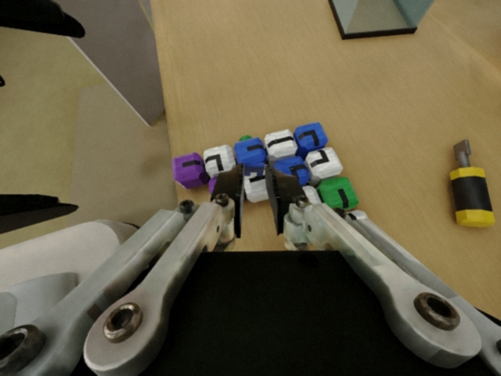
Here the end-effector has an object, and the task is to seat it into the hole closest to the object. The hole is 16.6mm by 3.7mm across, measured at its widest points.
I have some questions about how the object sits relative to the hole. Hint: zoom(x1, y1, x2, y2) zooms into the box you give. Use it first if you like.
zoom(200, 130, 300, 230)
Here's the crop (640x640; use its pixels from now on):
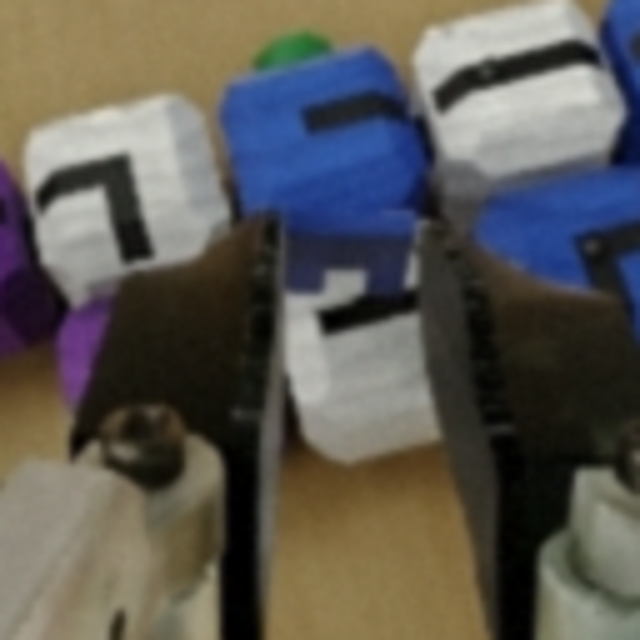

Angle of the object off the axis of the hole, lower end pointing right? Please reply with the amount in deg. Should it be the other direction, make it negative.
-4

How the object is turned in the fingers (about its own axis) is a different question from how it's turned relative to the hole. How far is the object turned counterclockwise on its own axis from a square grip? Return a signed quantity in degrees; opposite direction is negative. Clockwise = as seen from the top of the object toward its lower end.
0

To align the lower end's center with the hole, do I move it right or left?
Right

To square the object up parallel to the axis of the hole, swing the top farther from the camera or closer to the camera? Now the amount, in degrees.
Farther, 3 degrees

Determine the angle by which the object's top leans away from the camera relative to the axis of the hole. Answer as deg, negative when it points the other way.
-3

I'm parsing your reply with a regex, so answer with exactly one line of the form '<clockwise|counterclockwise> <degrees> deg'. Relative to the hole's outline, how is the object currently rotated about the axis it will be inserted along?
clockwise 14 deg

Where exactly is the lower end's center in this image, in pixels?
(344, 291)

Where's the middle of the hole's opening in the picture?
(377, 307)

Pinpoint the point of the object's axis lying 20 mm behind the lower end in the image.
(349, 230)

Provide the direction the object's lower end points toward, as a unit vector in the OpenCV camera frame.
[-0.01, 0.30, 0.95]

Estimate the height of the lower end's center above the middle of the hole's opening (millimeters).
5.1 mm

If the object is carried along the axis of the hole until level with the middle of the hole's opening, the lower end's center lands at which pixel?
(345, 306)
